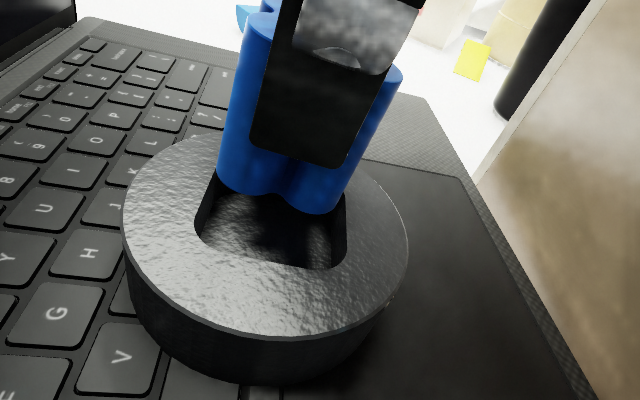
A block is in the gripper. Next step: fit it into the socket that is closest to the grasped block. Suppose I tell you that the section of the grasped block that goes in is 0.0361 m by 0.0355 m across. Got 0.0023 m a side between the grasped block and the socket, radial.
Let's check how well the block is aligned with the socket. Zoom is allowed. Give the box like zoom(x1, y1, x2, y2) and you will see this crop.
zoom(200, 50, 500, 350)
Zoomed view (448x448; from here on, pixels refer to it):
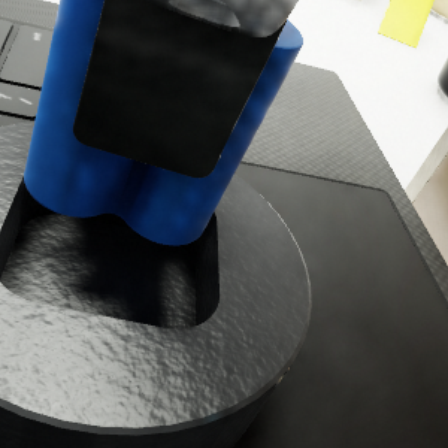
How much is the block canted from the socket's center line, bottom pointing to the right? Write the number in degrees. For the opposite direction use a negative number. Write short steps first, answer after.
Bottom at (123, 172)
10 mm back along its center line: (137, 133)
If it were straight, that would be at (133, 132)
The difference has a component of 4.2 px to the right
At about 5.2 px/mm, that's 4.2 / 5.2 = 0.8 mm
Its tail end leans asin(0.8 / 10) = 5° that way, so its bottom points to the left
Answer: -5
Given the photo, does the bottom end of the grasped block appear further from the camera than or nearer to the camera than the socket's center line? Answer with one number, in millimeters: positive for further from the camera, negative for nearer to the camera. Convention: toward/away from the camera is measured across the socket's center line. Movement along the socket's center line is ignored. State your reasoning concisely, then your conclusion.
Bottom at (123, 172), socket at (116, 233)
Gap along the axis ≈ 3.9 mm
Pushed straight in, it lands at (119, 187)
Its miss has a component of 45.6 px further from the camera
Scale that way ≈ 3.2 px/mm
Offset = 45.6 / 3.2 = 14.2 mm
Answer: 14.2
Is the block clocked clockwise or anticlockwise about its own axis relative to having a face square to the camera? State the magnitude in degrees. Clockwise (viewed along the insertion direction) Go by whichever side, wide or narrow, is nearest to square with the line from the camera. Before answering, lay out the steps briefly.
Across its bottom, its midline runs from (36, 145) to (204, 198)
Square to the camera, that would run from (38, 142) to (204, 201)
So it's rolled about 4° anticlockwise
Answer: anticlockwise, 4°
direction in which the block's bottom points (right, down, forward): [-0.33, 0.70, 0.63]
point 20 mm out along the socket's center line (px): (138, 147)
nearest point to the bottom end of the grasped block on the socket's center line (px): (120, 218)
